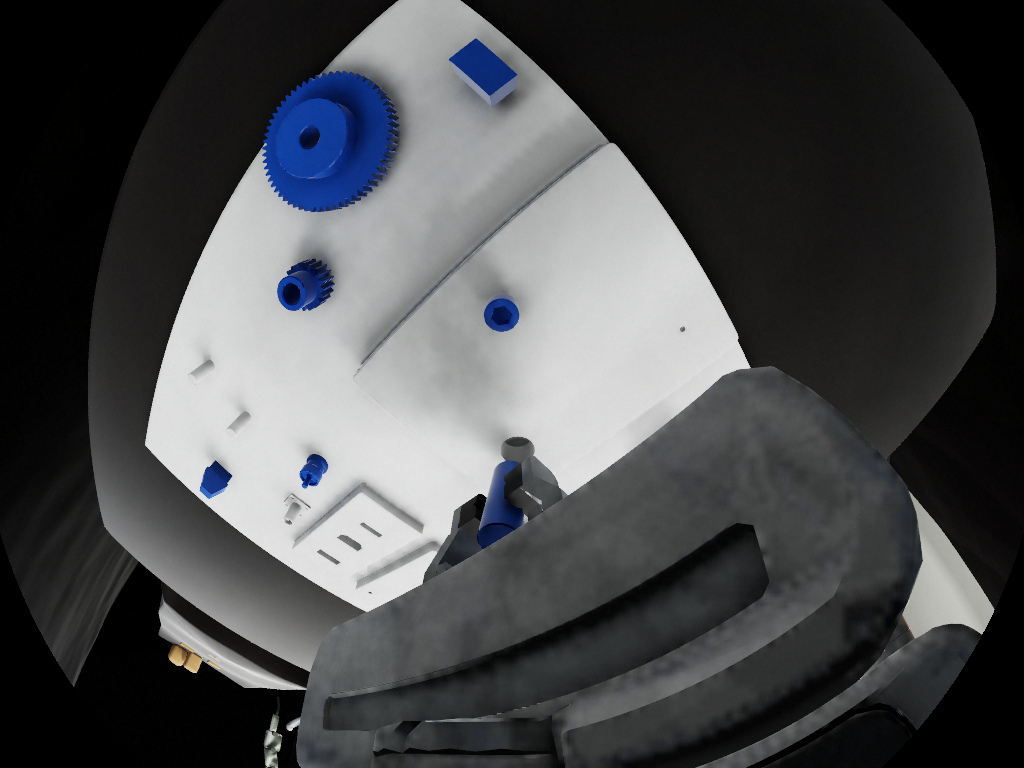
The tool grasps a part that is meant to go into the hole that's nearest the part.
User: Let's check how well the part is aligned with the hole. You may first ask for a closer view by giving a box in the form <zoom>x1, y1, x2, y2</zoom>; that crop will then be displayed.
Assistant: <zoom>380, 390, 600, 610</zoom>
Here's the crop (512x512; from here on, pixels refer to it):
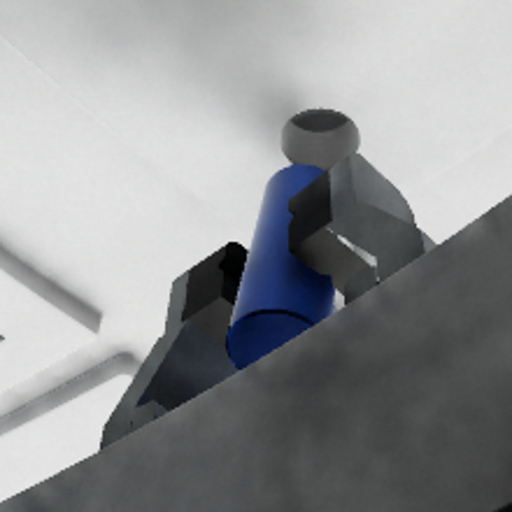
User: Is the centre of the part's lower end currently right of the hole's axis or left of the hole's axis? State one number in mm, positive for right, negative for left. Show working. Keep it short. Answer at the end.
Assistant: Leading end at [303, 197], hole at [319, 140]
Gap along the axis ≈ 10.8 mm
Pushed straight in, it lands at [303, 164]
Its miss has a component of 16.6 px left
Scale that way ≈ 4.71 px/mm
Offset = 16.6 / 4.71 = 3.5 mm
Answer: -3.5
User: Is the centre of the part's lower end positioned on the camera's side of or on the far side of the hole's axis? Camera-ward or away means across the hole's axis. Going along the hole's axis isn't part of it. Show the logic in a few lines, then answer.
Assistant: Leading end at [303, 197], hole at [319, 140]
Gap along the axis ≈ 10.8 mm
Pushed straight in, it lands at [303, 164]
Its miss has a component of 23.0 px away from the camera
Scale that way ≈ 3.61 px/mm
Offset = 23.0 / 3.61 = 6.4 mm
Answer: far side
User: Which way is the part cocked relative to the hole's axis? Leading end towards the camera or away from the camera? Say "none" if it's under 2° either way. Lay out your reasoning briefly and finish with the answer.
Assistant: If it were straight, the part would be seen about 43° from end-on
It's seen about 30° from end-on
Its back end leans 43 - 30 = 13° towards the camera, so its leading end points away from the camera
Answer: away
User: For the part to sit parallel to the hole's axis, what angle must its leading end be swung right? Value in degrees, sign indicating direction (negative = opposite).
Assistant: -5
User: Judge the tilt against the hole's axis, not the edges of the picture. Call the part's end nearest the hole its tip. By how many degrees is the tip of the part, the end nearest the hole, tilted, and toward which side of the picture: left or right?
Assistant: 5° to the right
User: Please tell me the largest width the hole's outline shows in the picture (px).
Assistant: 80 px
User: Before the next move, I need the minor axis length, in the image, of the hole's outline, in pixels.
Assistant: 62 px
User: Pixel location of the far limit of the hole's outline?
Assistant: [320, 171]
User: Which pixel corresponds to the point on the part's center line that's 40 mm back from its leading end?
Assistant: [283, 317]
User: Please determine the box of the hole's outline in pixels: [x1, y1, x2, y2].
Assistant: [280, 108, 359, 170]
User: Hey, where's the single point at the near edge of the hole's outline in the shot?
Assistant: [319, 108]
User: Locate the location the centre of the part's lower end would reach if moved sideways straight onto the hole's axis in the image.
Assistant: [320, 174]
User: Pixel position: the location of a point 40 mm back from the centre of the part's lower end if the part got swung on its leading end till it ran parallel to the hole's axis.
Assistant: [303, 353]
